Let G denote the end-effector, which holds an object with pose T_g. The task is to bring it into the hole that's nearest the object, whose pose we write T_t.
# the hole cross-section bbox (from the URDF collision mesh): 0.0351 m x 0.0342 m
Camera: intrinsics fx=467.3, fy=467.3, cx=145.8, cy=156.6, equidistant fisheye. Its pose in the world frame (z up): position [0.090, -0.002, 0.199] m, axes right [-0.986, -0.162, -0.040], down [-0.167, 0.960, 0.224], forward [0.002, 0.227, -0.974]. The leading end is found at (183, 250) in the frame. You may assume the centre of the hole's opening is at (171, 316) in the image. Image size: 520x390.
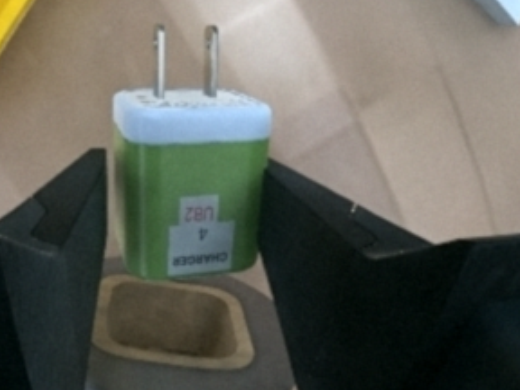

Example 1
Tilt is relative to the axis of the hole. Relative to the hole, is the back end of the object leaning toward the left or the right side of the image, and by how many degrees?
Toward the left side, 8 degrees

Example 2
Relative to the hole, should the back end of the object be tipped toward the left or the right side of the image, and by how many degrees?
Toward the right side, 8 degrees
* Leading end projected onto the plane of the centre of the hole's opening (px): (168, 317)

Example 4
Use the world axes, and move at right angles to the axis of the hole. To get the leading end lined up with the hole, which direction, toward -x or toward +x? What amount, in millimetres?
-x, 0.7 mm

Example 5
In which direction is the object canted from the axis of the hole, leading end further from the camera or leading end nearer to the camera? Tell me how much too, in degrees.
Further, 4°

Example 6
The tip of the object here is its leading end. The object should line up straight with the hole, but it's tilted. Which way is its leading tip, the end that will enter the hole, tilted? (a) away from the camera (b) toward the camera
a
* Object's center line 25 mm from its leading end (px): (186, 156)

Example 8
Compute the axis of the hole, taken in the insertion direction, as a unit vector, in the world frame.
[0.00, 1.00, 0.00]
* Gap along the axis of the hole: 20.6 mm

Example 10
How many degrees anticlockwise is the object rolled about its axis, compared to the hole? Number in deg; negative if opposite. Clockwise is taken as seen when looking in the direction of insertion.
13

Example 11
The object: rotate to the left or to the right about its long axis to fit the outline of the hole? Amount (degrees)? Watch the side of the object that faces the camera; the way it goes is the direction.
Left, 13°
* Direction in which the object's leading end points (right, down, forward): [0.00, 0.96, 0.28]

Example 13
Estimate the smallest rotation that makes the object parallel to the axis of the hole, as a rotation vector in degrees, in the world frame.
[3, 0, -9]

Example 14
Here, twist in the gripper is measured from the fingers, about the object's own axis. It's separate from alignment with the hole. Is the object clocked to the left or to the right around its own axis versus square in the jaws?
Right

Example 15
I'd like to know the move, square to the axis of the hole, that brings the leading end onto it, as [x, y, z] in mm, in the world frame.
[-0.7, 0.0, -0.3]
